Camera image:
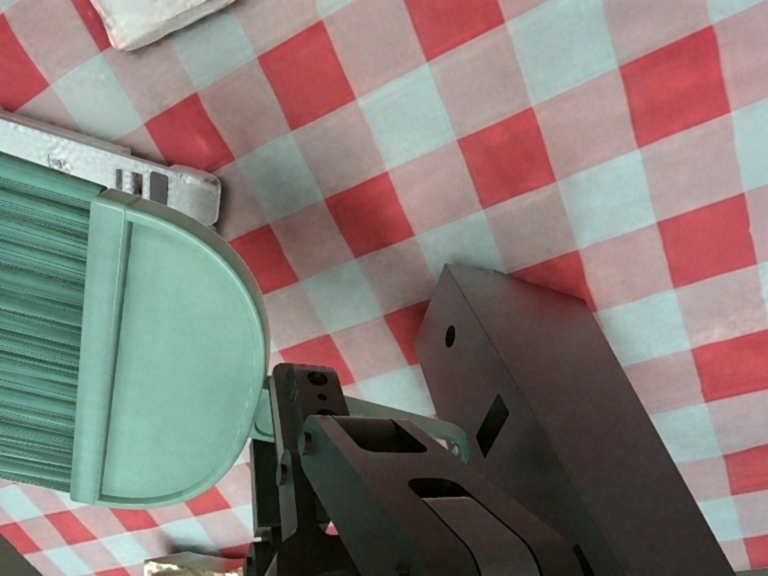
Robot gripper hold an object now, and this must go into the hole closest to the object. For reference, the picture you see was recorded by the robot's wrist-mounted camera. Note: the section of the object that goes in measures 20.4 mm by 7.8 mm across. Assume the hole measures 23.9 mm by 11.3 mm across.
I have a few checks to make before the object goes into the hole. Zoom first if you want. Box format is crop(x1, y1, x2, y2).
crop(410, 346, 640, 576)
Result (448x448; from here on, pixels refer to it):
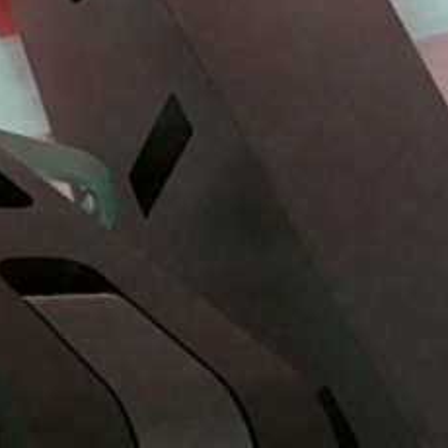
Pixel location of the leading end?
(108, 211)
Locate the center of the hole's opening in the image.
(158, 155)
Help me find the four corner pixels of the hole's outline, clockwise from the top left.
(172, 89), (194, 131), (145, 220), (127, 176)
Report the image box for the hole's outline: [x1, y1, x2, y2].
[127, 89, 194, 220]
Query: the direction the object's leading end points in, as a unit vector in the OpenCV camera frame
[0.94, 0.28, 0.18]
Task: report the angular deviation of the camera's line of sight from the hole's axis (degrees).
60°
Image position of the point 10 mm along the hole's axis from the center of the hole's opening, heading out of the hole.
(113, 149)
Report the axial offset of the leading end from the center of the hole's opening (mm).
10.3 mm
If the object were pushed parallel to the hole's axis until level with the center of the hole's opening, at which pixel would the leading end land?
(157, 216)
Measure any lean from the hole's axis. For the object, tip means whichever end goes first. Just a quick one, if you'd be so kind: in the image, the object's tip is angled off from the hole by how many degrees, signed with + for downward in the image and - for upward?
+7°
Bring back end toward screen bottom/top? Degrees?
Toward screen bottom, 7°
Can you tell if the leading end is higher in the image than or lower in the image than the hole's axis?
lower
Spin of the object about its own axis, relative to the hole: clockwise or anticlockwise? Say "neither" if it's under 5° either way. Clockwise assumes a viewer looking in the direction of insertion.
neither
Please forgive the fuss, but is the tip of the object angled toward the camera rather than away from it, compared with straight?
Yes
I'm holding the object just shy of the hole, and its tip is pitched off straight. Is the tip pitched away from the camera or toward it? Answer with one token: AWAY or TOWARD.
TOWARD
